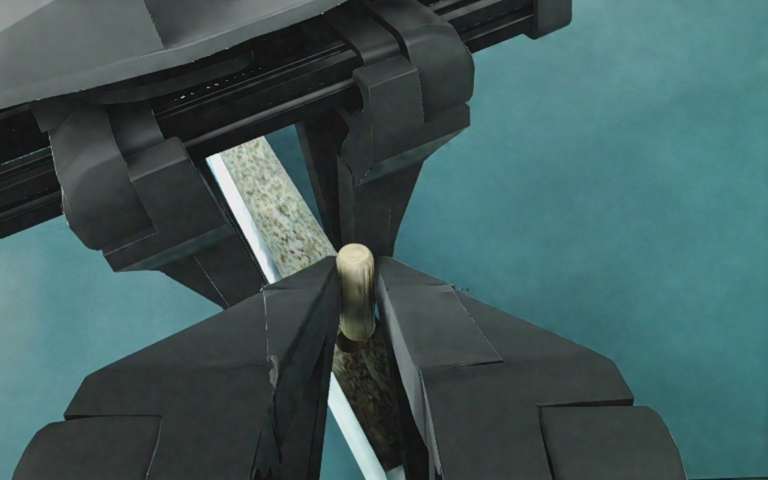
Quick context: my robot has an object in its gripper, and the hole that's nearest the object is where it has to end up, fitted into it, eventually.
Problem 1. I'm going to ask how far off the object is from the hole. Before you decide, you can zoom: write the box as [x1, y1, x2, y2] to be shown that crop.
[260, 210, 430, 380]
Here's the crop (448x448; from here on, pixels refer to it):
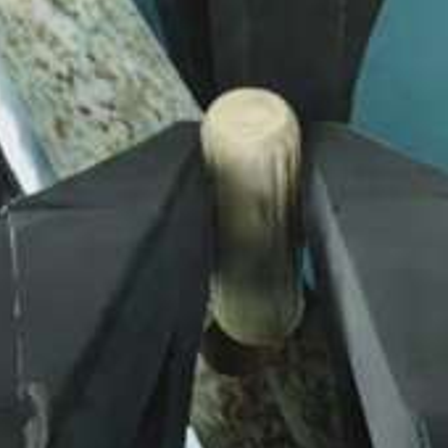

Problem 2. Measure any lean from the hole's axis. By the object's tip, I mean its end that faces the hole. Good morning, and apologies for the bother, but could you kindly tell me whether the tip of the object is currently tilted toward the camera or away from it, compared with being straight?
Toward

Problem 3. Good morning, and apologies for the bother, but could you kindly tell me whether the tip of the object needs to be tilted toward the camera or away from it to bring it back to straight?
Away

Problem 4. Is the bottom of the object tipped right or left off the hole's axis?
left
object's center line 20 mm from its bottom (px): [251, 153]

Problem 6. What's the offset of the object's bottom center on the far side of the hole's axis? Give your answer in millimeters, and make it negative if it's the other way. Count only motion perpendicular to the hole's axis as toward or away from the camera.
0.1
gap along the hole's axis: 1.4 mm
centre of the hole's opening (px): [243, 338]
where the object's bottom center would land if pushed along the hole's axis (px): [261, 331]
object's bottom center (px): [259, 321]
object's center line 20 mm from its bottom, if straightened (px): [217, 168]
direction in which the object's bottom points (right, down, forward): [0.01, 0.77, 0.64]
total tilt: 9 degrees
